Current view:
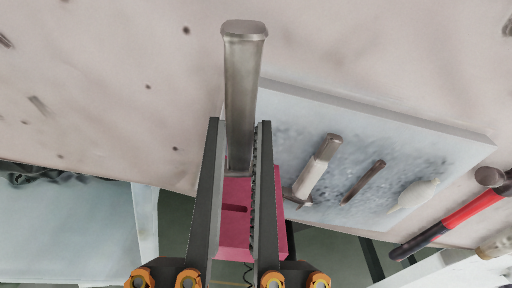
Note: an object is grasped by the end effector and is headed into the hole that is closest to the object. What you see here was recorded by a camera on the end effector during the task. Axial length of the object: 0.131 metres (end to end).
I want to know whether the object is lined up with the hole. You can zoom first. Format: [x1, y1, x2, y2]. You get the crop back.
[150, 60, 340, 250]
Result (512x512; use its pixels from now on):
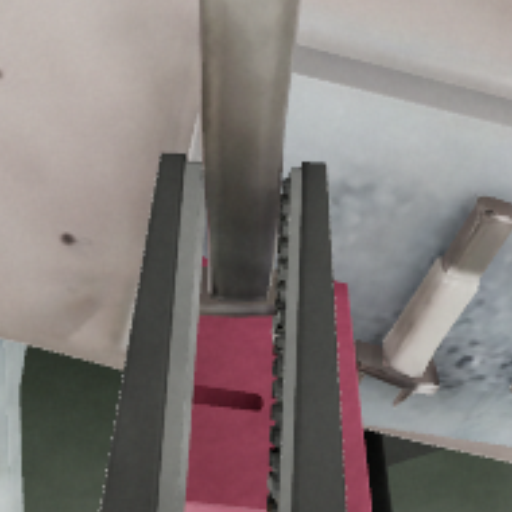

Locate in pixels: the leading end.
x=233, y=343

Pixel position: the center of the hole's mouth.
x=220, y=397

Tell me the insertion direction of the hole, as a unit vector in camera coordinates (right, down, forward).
[-0.28, 0.70, 0.66]

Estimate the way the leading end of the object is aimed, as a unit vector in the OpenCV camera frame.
[-0.07, 0.58, 0.81]

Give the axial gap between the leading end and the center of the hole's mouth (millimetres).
43.9

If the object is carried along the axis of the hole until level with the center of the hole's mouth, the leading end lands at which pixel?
x=203, y=420

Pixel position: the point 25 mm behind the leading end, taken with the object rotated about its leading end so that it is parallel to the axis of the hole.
x=254, y=288

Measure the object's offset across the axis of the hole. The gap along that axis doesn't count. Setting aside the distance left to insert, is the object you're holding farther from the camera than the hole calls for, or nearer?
Nearer

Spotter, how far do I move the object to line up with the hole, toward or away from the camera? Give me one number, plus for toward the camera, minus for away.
-10.4 mm

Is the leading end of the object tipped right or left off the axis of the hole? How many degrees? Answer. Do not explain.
8 degrees right

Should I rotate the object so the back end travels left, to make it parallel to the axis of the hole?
No

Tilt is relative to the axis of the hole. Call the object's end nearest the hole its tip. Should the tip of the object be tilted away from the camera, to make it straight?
No

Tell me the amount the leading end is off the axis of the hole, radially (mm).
10.7
